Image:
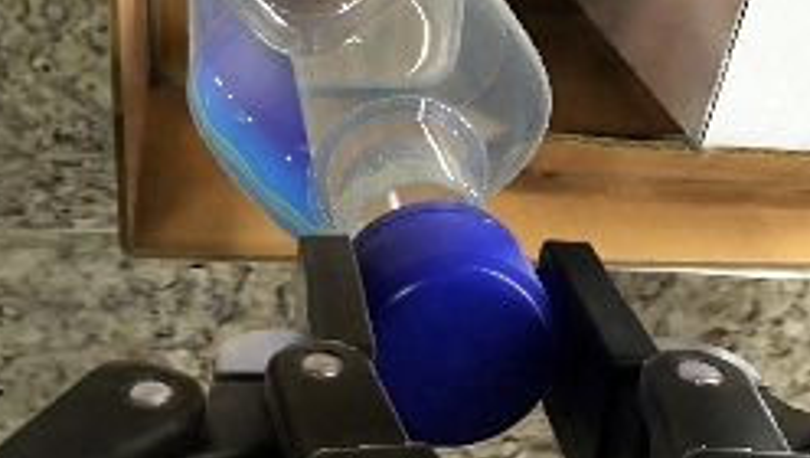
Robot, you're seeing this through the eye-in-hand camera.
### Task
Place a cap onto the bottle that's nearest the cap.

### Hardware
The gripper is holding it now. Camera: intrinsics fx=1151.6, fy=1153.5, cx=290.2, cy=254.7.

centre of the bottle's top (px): (417, 242)
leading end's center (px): (430, 292)
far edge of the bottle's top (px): (436, 302)
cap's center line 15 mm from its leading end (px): (446, 339)
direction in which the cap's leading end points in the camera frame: [-0.04, -0.40, 0.91]
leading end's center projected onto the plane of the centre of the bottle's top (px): (414, 243)
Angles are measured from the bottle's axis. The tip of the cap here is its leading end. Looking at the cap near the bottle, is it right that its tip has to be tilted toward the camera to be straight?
Yes
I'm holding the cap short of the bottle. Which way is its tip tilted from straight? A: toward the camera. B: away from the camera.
B
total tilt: 9°
